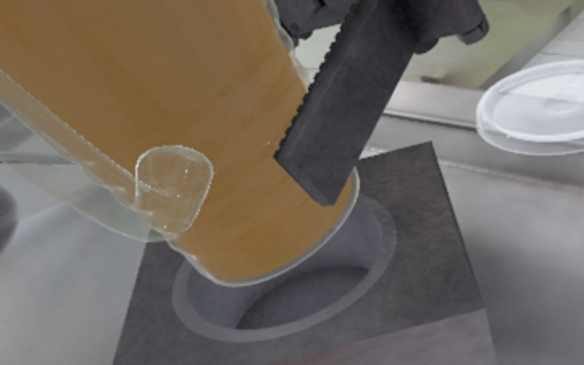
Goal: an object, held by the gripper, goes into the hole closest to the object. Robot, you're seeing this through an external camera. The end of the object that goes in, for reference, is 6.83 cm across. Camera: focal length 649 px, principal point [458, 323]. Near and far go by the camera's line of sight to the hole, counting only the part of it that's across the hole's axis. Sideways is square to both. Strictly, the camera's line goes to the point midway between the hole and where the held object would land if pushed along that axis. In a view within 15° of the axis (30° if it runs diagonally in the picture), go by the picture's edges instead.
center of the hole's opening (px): [284, 256]
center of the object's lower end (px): [281, 221]
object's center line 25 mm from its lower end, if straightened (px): [254, 159]
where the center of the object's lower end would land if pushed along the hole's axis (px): [290, 241]

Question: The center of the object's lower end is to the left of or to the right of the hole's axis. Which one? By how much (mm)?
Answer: right, 4.2 mm

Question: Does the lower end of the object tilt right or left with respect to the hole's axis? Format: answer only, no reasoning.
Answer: right

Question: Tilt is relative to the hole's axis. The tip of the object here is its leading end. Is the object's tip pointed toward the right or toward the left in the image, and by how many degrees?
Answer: Toward the right, 12.3°

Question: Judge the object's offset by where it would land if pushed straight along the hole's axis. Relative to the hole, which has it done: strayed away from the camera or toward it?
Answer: away
